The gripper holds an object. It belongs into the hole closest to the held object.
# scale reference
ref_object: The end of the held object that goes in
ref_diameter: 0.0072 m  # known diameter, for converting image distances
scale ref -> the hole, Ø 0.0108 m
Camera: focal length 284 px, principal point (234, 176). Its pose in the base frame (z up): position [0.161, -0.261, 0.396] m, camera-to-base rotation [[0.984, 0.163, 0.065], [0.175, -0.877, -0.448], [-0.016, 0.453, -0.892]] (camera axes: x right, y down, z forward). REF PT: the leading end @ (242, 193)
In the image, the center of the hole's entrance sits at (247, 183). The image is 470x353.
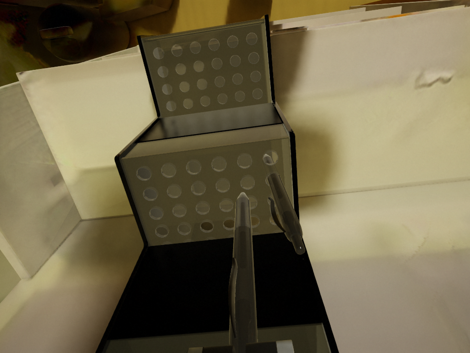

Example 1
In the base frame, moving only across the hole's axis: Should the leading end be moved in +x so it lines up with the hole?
yes
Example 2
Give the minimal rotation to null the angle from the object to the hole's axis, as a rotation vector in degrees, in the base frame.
[5, 1, 0]
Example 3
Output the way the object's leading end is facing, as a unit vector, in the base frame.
[0.03, -0.09, -1.00]
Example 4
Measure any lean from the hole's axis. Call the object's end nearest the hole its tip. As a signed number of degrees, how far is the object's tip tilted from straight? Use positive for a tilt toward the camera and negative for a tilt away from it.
-5.6°
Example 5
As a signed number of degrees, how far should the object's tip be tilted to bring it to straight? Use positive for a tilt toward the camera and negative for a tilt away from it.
+5.6°
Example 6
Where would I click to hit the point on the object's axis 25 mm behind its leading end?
(242, 209)
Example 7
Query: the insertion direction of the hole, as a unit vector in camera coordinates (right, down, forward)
[0.02, -0.45, 0.89]
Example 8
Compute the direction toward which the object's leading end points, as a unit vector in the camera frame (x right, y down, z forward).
[0.02, -0.36, 0.93]
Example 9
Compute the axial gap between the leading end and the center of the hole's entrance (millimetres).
16
